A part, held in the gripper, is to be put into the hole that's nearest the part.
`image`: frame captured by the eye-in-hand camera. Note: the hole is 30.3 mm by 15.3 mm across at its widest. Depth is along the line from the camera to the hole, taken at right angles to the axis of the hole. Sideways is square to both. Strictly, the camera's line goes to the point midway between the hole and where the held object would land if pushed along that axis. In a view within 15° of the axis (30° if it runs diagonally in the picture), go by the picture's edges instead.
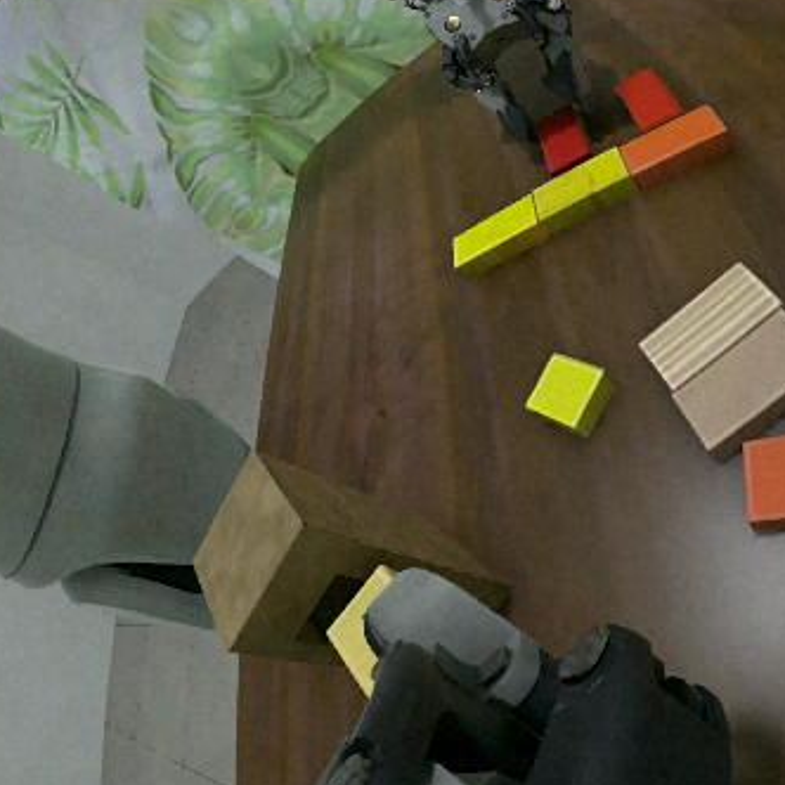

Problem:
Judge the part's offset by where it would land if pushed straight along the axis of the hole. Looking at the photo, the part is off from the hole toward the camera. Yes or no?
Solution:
Yes
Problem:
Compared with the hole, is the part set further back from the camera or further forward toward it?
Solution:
Further forward
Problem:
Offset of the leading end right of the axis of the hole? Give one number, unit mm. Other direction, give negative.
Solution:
11.2
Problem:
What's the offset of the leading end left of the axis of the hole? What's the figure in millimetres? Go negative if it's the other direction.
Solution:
-11.2
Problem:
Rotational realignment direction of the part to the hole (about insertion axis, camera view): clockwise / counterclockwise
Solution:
counterclockwise
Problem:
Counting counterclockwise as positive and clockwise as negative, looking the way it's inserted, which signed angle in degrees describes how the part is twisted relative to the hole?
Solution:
-8°
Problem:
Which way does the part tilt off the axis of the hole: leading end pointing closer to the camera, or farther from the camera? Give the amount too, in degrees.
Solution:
2 deg farther
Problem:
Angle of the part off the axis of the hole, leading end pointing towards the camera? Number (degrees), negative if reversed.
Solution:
-2
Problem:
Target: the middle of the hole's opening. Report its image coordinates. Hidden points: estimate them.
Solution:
(331, 611)
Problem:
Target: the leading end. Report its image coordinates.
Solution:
(366, 604)
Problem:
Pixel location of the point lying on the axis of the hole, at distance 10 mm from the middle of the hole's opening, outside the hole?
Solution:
(343, 630)
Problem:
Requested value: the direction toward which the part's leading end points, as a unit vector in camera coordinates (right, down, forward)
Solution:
[-0.47, -0.40, 0.78]
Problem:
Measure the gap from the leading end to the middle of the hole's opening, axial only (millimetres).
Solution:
11.0
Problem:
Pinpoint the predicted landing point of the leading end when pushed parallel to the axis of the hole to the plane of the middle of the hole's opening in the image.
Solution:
(351, 584)
